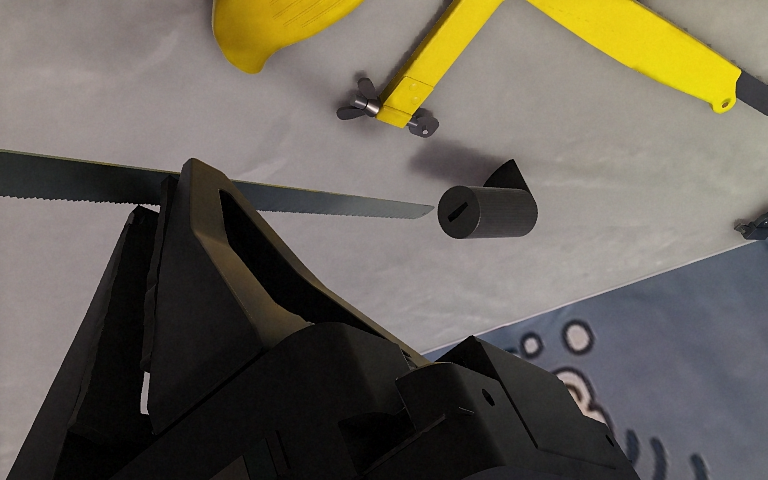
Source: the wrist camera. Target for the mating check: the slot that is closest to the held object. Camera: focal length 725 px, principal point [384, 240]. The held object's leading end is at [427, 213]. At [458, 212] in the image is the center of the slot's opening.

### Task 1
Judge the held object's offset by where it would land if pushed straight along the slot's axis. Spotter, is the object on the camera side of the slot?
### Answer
Yes
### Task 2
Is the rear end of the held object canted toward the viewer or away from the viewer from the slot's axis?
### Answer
toward
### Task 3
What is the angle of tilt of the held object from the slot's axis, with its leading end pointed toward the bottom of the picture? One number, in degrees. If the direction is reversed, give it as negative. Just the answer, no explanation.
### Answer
1
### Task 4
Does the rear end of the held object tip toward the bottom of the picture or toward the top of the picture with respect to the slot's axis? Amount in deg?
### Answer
1 degree up
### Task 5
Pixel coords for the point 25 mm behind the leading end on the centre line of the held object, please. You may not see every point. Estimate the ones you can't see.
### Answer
[411, 211]
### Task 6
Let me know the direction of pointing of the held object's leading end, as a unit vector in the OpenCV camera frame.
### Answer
[0.35, -0.01, 0.94]
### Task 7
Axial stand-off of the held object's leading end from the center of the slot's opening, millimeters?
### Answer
29.0 mm
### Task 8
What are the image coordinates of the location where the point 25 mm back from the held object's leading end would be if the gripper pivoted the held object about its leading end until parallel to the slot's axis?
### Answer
[393, 212]
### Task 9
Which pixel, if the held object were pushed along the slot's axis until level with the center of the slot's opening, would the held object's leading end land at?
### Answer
[462, 213]
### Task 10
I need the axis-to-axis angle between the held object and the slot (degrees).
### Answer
22
